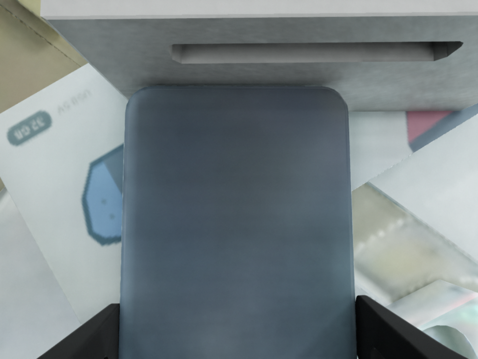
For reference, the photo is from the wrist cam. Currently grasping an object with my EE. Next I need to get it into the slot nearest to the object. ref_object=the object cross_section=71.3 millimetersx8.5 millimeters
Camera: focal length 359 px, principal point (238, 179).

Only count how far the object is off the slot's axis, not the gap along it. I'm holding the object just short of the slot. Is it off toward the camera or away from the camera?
It's off away from the camera.
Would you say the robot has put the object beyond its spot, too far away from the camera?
Yes
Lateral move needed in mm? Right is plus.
21.9 mm
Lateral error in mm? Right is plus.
-21.9 mm
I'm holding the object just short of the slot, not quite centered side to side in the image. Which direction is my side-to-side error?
Leftward.
